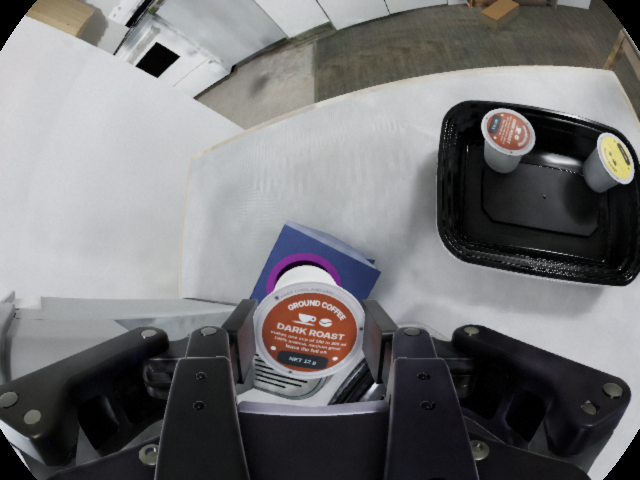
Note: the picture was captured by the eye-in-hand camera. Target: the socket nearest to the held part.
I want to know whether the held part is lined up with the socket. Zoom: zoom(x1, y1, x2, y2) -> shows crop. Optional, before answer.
zoom(220, 200, 390, 370)
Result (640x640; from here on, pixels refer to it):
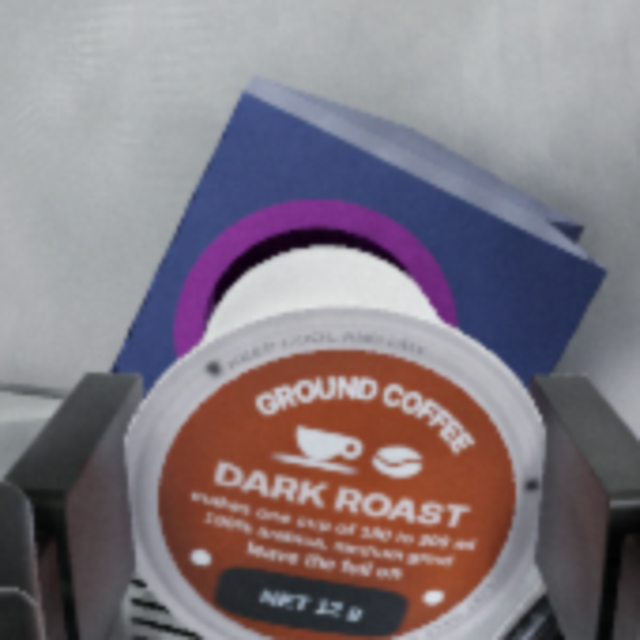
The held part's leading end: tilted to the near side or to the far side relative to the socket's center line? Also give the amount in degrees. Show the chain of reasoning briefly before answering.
If it were straight, the held part would be seen about 20° from end-on
It's seen about 23° from end-on
Its rear end leans 23 - 20 = 3° to the far side, so its leading end points to the near side
So: Near side, 3 deg
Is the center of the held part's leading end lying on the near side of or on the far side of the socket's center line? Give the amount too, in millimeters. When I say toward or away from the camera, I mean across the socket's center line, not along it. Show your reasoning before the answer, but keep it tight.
Leading end at (324, 357), socket at (316, 338)
Gap along the axis ≈ 27.1 mm
Pushed straight in, it lands at (319, 306)
Its miss has a component of 31.6 px to the near side
Scale that way ≈ 5.16 px/mm
Offset = 31.6 / 5.16 = 6.1 mm
So: Near side, 6.1 mm
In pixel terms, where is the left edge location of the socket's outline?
(202, 347)
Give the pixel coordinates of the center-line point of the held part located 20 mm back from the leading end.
(329, 415)
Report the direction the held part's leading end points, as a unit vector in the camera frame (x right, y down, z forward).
[-0.09, -0.19, 0.98]
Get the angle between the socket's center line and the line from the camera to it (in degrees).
19 deg
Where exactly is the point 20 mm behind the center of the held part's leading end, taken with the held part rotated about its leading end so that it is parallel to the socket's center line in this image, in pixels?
(329, 407)
